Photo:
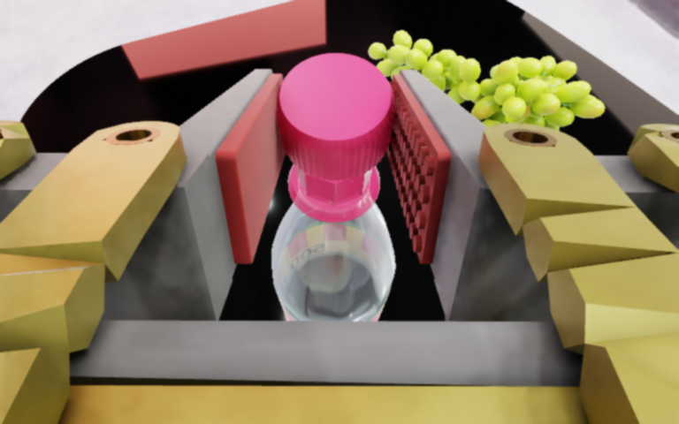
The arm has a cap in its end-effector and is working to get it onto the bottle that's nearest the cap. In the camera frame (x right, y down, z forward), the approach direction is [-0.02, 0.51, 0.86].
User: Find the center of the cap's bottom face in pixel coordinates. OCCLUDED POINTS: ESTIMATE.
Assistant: (335, 133)

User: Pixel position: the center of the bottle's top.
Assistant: (334, 150)

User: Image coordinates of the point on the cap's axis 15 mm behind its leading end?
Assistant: (335, 96)

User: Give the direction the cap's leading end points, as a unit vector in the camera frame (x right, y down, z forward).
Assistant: [0.00, 0.41, 0.91]

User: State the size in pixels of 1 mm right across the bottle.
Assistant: 3.2

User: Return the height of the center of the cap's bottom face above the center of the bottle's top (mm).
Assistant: 10.2 mm

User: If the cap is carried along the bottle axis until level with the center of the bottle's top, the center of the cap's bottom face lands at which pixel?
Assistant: (335, 156)

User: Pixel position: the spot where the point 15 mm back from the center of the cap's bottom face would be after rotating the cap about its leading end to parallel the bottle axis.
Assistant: (336, 91)

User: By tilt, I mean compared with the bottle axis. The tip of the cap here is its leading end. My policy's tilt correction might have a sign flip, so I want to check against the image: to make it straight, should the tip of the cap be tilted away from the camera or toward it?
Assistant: The tip should be tilted toward the camera.

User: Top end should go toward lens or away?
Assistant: away

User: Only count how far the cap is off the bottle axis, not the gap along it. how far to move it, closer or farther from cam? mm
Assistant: farther, 2.4 mm

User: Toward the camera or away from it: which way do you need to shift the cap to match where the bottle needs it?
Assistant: Away

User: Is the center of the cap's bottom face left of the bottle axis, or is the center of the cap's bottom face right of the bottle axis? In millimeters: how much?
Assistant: right, 0.3 mm

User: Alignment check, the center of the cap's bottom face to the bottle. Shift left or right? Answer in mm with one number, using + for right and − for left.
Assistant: -0.3
